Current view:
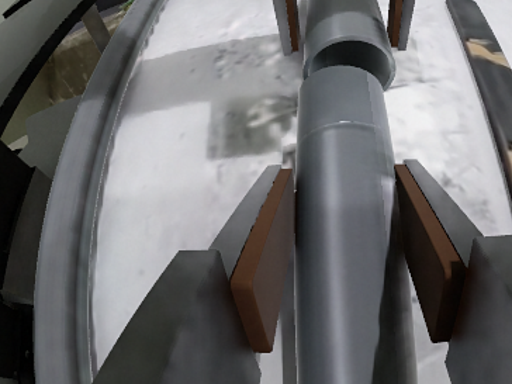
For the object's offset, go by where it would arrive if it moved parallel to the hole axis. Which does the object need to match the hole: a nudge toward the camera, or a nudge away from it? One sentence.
It needs a nudge away from the camera.

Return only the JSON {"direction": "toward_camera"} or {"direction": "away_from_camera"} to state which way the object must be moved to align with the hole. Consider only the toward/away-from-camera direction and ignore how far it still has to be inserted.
{"direction": "away_from_camera"}

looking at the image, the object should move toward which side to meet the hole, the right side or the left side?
the right side

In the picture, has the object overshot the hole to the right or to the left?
It has overshot to the left.

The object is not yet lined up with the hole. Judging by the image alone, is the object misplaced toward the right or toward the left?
Toward the left

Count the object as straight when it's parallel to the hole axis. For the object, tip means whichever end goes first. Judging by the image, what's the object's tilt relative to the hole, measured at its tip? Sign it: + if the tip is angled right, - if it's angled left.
2°
